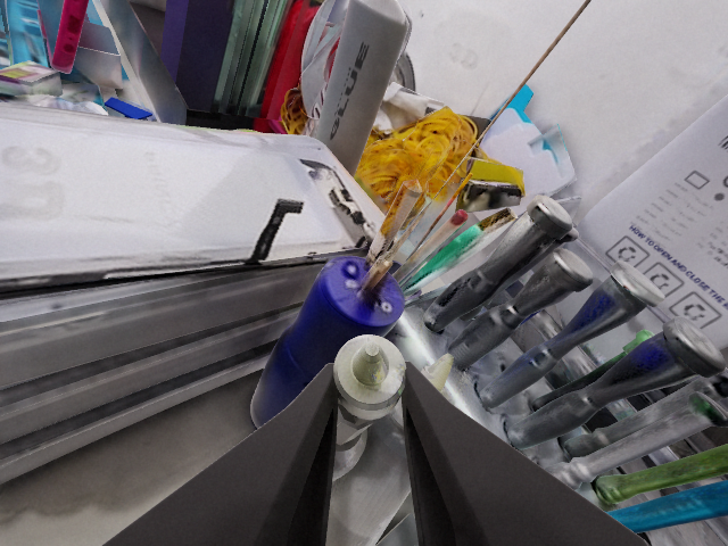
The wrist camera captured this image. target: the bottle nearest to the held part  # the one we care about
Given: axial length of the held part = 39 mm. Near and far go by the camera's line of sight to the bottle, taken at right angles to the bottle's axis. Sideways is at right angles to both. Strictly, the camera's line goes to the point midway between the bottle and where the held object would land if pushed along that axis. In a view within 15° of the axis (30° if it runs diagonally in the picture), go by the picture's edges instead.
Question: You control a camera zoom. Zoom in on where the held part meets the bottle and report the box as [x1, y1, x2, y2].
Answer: [300, 310, 490, 500]
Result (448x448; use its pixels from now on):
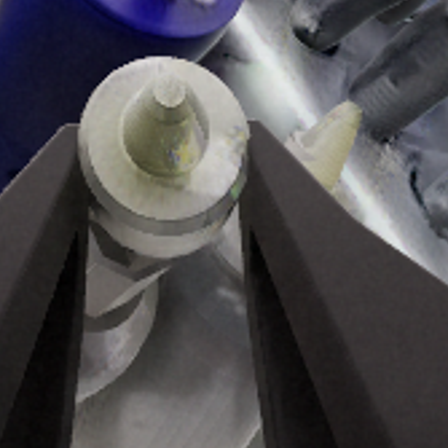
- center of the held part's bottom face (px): (160,178)
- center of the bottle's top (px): (131,223)
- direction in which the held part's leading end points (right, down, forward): [0.00, 0.54, 0.84]
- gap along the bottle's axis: 16.0 mm
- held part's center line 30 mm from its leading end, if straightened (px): (260,77)
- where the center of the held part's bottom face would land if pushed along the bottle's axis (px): (119,219)
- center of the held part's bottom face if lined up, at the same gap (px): (172,182)
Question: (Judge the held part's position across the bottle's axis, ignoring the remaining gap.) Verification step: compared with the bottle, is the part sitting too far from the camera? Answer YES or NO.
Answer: NO
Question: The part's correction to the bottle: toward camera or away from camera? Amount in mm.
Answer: Away from camera, 1.2 mm.
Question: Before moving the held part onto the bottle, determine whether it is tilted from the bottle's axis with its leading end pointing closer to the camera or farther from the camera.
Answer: farther
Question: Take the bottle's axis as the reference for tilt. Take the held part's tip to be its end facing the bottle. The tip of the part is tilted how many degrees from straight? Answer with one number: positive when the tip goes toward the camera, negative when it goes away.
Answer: -25°
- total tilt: 27°
